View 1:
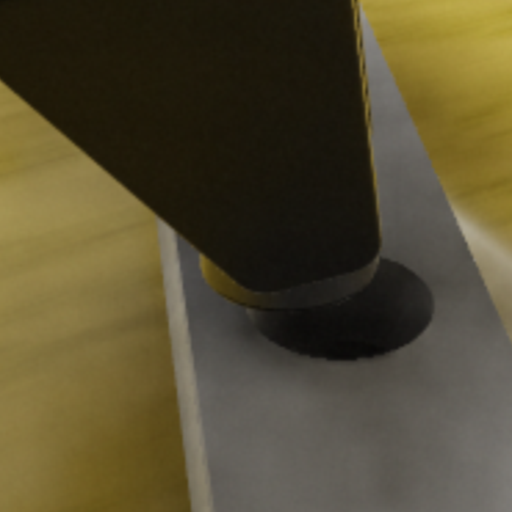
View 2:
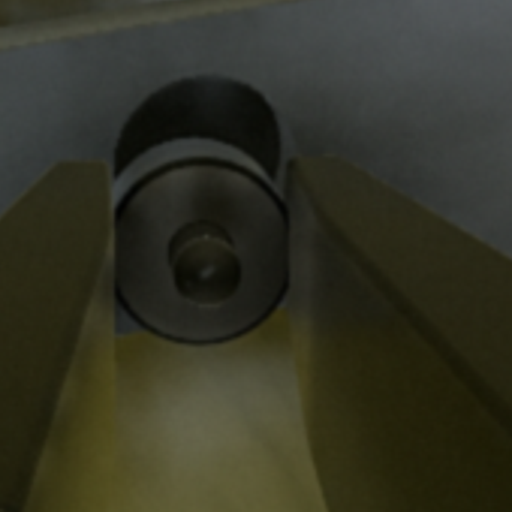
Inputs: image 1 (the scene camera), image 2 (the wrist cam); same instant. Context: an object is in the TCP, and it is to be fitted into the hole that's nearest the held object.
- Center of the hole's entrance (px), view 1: [340, 302]
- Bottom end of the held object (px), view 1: [289, 266]
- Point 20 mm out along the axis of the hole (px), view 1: [339, 84]
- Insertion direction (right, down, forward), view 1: [0.02, 0.94, 0.34]
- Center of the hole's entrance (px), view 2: [206, 168]
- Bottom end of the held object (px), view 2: [192, 225]
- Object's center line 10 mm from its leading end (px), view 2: [202, 258]
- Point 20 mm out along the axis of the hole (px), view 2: [237, 224]
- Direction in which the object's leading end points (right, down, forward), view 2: [-0.03, -0.09, 1.00]
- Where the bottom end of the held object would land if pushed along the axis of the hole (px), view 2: [189, 217]
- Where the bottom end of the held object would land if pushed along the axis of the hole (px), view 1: [290, 292]
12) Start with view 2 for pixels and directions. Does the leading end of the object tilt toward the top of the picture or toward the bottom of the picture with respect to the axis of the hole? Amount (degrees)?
1.1° up
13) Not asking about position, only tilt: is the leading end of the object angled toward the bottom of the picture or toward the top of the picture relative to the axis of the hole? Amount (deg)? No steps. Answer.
1.1° up
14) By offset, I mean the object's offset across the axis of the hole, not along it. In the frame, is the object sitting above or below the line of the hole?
Below
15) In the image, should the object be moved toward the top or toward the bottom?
Top
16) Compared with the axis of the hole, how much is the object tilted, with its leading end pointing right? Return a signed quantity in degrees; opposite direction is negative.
+1.2
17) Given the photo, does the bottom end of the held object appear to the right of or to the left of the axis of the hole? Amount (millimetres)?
1.4 mm left
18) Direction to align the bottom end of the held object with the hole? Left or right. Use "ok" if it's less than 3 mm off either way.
ok
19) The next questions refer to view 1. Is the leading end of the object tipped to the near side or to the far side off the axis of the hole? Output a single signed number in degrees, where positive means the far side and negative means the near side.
-1.2
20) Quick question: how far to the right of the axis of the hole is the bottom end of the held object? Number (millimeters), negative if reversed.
-4.1
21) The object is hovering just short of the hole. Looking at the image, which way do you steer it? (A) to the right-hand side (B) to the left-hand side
A
